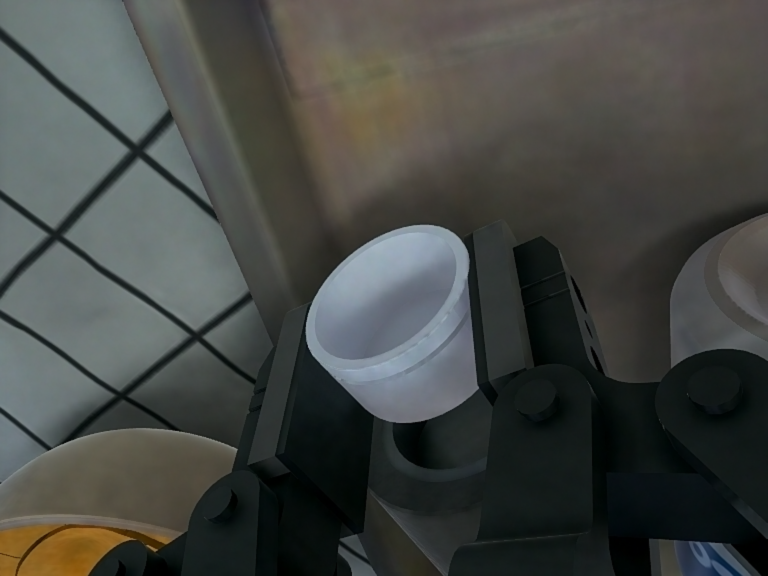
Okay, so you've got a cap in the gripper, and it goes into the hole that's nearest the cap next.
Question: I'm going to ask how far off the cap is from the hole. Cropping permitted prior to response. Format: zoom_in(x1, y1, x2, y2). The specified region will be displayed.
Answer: zoom_in(270, 180, 600, 510)
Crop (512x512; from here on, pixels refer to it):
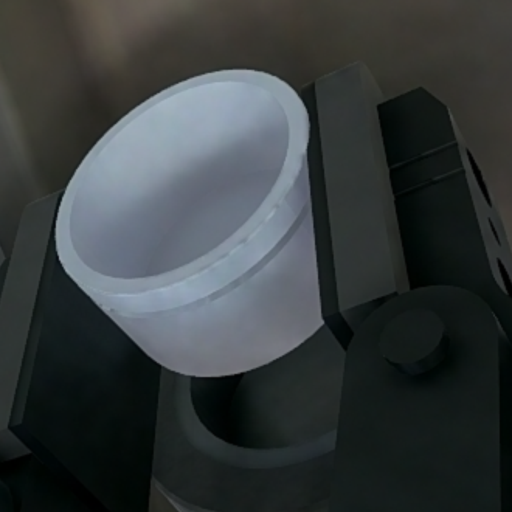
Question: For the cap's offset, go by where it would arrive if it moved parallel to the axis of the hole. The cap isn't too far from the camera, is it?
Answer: No, it isn't.
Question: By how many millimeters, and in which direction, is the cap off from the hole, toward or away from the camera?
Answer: 3.5 mm toward the camera
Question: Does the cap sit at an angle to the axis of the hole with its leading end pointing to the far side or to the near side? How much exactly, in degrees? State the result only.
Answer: Far side, 7°
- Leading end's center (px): (247, 266)
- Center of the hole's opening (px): (300, 342)
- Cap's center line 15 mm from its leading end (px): (183, 184)
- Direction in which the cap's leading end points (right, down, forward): [0.50, 0.63, 0.59]
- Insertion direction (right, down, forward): [0.50, 0.72, 0.49]
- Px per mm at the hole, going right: 8.0
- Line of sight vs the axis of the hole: 50°
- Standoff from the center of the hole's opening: 16.5 mm
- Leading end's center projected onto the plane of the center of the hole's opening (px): (311, 357)
